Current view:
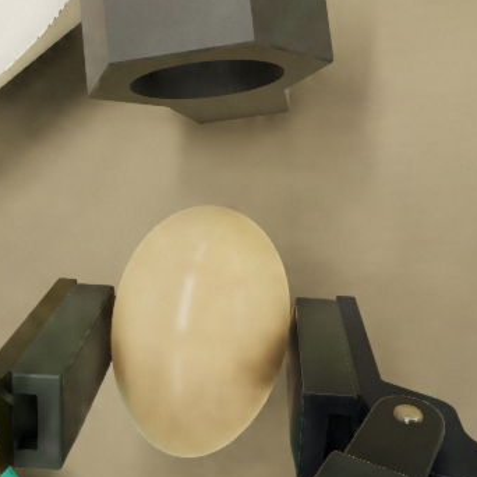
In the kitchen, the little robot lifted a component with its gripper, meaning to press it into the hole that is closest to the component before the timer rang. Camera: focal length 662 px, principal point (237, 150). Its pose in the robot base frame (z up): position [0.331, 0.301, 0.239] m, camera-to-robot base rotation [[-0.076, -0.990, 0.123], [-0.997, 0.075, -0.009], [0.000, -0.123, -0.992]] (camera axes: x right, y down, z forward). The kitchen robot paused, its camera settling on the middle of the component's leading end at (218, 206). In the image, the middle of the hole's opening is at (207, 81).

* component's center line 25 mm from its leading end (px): (203, 308)
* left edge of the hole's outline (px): (130, 89)
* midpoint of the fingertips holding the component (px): (204, 317)
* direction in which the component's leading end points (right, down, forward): [0.15, -0.99, -0.02]
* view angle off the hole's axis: 77°
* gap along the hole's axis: 34 mm
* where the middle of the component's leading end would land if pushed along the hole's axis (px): (204, 69)
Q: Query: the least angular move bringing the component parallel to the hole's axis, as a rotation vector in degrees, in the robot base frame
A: [0, 9, 15]
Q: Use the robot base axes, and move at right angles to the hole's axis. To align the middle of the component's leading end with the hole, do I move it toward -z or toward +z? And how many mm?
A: -z, 13 mm
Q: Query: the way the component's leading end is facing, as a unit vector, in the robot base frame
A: [0.96, -0.23, 0.15]
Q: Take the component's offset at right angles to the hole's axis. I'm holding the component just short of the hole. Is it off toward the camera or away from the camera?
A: It's off toward the camera.
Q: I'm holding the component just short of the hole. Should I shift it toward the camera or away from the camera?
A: I should shift it away from the camera.
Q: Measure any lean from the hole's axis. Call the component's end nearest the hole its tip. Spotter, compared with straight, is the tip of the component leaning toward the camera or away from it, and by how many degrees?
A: Toward the camera, 9°
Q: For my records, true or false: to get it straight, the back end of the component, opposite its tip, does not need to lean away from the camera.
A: True
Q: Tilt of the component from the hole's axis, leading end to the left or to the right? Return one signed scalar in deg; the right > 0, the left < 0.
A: 15
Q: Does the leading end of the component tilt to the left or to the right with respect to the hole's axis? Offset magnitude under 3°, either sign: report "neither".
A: right
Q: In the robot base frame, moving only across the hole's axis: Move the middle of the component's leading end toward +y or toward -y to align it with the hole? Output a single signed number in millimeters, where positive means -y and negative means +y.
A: 0
